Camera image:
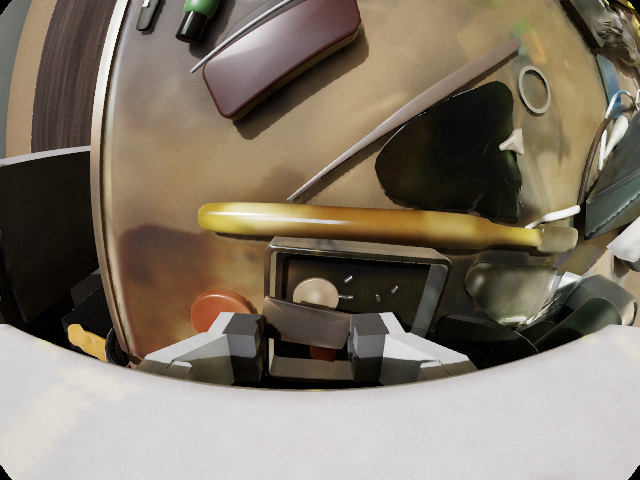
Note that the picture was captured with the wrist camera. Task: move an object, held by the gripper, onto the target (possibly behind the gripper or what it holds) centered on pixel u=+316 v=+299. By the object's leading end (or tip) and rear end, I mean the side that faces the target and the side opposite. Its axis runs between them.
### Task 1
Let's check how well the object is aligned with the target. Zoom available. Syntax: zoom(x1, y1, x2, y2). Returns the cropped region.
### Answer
zoom(230, 220, 390, 380)
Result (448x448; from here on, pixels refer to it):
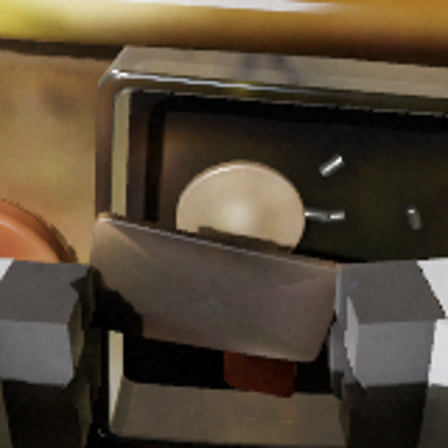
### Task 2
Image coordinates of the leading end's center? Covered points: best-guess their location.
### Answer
(213, 288)
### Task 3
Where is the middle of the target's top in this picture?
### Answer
(240, 222)
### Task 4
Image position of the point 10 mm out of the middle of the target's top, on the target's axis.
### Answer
(242, 259)
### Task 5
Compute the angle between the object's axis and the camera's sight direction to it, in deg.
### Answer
34 degrees
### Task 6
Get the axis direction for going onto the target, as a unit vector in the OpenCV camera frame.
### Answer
[-0.03, -0.34, 0.94]
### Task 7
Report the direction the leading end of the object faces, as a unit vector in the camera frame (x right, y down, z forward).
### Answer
[-0.04, -0.28, 0.96]
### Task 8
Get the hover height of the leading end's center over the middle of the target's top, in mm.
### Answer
24 mm
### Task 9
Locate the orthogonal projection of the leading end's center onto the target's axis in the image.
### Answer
(244, 323)
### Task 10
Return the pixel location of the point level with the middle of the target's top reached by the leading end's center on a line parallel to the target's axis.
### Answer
(216, 191)
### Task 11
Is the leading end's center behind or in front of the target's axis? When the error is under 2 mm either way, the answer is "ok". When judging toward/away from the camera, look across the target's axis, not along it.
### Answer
in front
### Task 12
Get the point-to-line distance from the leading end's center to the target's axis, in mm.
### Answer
7 mm
